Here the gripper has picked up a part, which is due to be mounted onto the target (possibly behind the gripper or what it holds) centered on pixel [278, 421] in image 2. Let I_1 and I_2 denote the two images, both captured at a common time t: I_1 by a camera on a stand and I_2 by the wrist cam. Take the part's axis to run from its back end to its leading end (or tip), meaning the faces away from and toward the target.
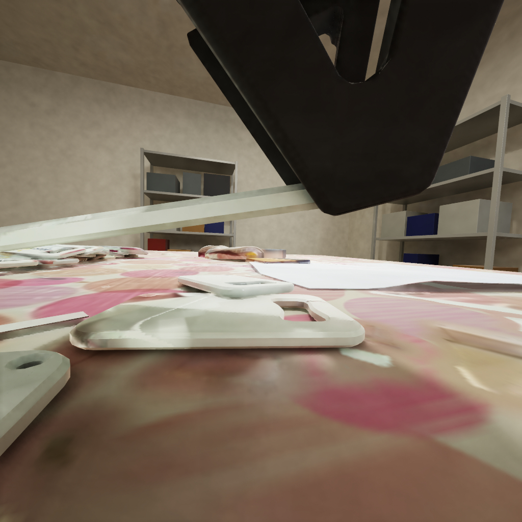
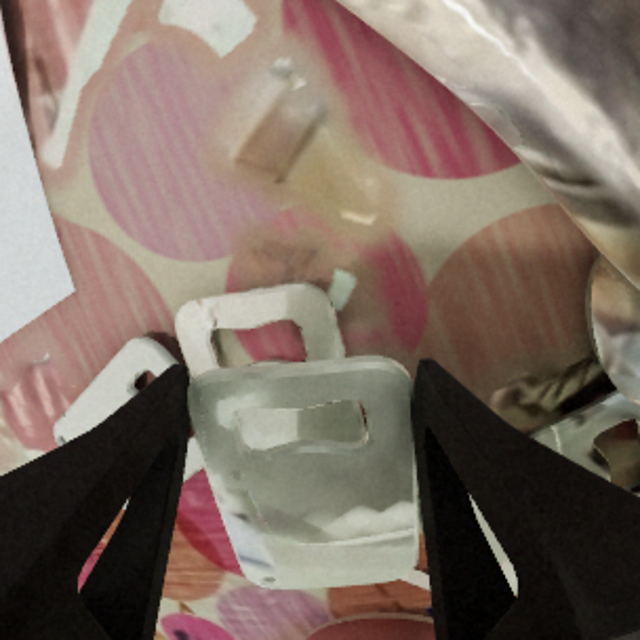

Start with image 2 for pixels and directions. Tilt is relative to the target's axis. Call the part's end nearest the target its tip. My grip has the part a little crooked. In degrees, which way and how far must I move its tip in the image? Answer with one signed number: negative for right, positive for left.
-13°
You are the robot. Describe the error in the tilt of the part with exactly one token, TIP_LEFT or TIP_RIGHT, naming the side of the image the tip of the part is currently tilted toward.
TIP_LEFT
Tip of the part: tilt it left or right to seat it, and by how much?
Right by 13°
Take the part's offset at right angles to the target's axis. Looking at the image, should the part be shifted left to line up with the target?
Yes
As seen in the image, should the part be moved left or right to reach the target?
Left
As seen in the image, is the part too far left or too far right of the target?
Too far right
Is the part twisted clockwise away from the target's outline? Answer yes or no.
Yes
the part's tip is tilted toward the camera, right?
yes
